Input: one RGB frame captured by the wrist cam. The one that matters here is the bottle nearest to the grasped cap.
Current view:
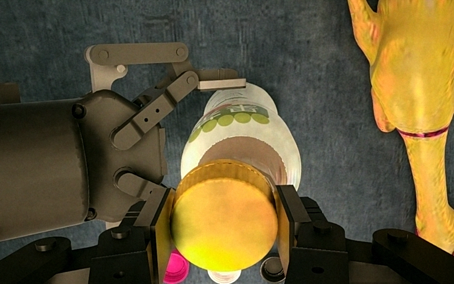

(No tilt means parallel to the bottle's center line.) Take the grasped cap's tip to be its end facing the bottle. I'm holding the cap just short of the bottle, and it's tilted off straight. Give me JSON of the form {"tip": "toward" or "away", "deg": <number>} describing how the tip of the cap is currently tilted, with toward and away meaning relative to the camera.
{"tip": "toward", "deg": 7.5}

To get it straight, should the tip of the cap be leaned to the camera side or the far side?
Lean it 7.5° to the far side.

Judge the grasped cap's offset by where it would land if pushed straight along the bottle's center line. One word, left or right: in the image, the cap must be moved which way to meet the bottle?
right

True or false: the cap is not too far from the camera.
True
